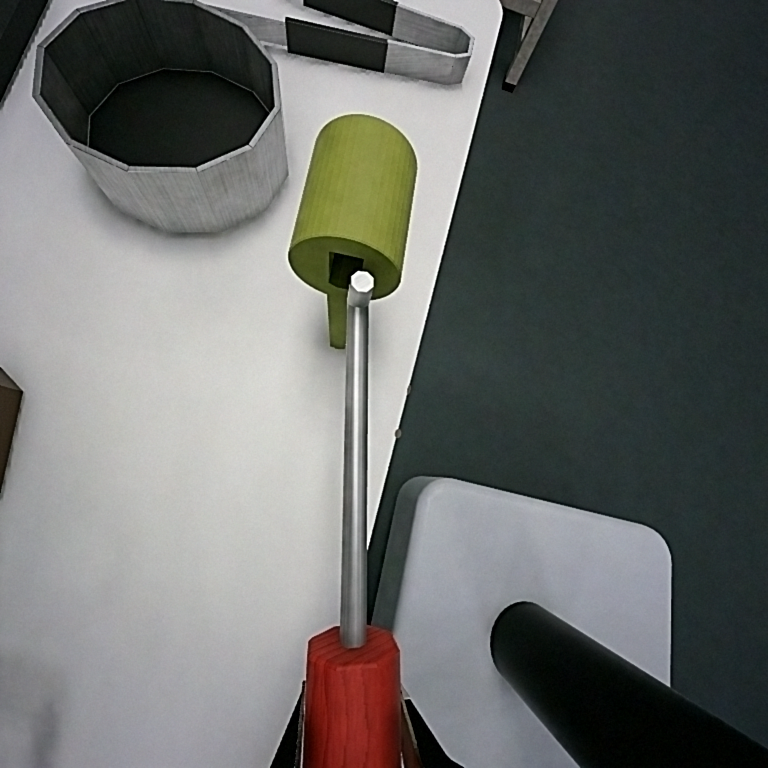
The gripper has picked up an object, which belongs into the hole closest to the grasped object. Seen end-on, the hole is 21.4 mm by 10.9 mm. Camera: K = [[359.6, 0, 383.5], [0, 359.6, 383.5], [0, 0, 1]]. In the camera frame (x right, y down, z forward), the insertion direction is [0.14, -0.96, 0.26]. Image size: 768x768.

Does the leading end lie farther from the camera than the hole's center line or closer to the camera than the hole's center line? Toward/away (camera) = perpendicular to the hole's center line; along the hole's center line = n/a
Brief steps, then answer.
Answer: Leading end at (359, 285), hole at (344, 273)
Gap along the axis ≈ 5.7 mm
Pushed straight in, it lands at (362, 269)
Its miss has a component of 7.4 px closer to the camera
Scale that way ≈ 1.61 px/mm
Offset = 7.4 / 1.61 = 4.6 mm
Answer: Closer

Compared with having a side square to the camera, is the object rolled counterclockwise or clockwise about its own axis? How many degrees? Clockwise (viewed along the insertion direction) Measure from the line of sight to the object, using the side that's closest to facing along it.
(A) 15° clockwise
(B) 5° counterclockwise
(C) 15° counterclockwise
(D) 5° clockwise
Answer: D

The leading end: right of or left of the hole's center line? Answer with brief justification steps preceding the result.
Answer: Leading end at (359, 285), hole at (344, 273)
Gap along the axis ≈ 5.7 mm
Pushed straight in, it lands at (362, 269)
Its miss has a component of 16.7 px right
Scale that way ≈ 3.03 px/mm
Offset = 16.7 / 3.03 = 5.5 mm
Answer: Right

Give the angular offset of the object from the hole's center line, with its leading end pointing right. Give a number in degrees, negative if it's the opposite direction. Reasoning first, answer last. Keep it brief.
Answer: Leading end at (359, 285)
50 mm back along its center line: (357, 440)
If it were straight, that would be at (331, 438)
The difference has a component of 25.6 px right
At about 3.45 px/mm, that's 25.6 / 3.45 = 7.4 mm
Its back end leans asin(7.4 / 50) = 9° that way, so its leading end points left
Answer: -9
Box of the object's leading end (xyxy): [348, 270, 371, 297]
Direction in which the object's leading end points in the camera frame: [0.00, -0.97, 0.24]
